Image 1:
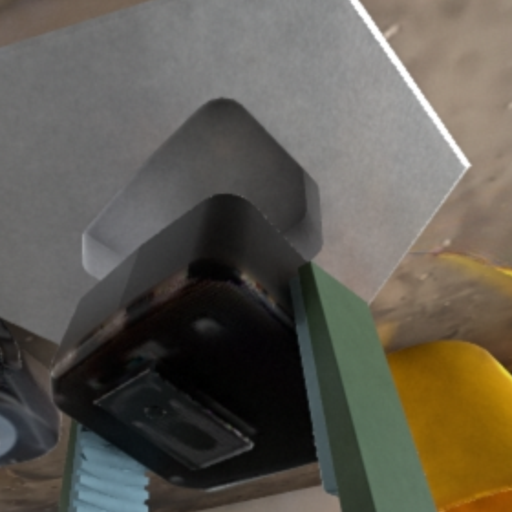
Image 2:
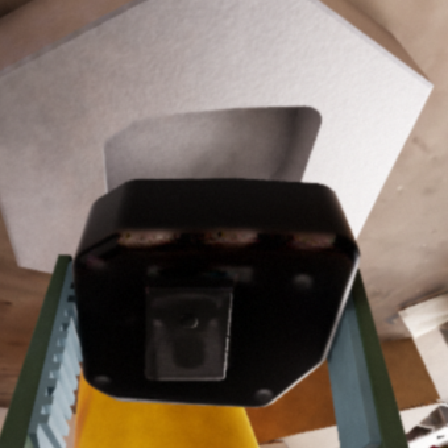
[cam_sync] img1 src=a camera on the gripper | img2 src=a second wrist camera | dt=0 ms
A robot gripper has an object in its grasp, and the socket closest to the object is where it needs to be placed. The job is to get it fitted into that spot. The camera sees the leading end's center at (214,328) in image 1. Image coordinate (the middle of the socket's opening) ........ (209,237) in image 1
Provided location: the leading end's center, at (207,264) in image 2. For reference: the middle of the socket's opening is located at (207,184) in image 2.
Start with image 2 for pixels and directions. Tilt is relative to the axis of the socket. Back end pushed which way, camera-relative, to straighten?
Away from the camera.
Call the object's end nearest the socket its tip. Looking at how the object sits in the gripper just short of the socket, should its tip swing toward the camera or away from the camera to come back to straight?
Its tip should swing 15° toward the camera.
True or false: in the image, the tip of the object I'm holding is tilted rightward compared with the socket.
True
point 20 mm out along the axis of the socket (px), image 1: (219,279)
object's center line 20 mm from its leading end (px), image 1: (204,383)
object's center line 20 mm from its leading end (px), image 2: (207,310)
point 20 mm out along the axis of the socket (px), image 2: (217,226)
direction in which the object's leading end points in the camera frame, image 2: [-0.01, -0.55, 0.83]
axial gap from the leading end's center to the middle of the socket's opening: 34.9 mm
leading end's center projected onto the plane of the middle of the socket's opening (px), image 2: (192,187)
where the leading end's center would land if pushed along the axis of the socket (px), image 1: (198,249)
